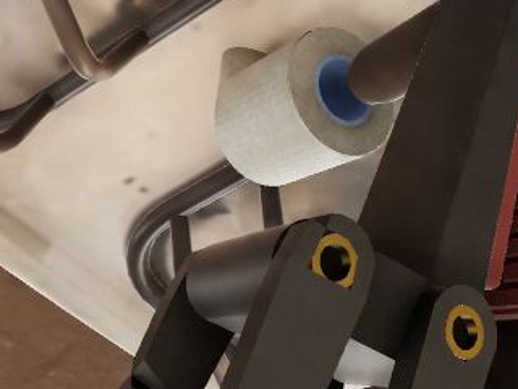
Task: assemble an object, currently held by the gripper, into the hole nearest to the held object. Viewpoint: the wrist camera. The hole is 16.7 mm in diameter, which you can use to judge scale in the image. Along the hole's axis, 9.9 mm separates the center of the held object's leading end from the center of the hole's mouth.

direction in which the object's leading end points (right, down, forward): [-0.60, 0.36, 0.71]
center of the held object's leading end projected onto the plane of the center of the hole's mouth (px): [338, 94]
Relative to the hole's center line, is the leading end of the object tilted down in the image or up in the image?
down
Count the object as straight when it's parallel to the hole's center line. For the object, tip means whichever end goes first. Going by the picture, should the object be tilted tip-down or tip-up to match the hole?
tip-up
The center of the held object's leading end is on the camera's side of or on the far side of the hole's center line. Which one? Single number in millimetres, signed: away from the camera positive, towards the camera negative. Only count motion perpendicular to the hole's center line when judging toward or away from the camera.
-3
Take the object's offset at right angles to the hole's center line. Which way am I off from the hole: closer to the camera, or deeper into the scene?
Closer to the camera.
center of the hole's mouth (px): [344, 89]
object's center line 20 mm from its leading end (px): [417, 52]
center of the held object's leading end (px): [363, 82]
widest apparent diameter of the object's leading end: 50 px
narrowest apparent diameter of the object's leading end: 35 px
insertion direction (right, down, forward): [-0.64, 0.31, 0.71]
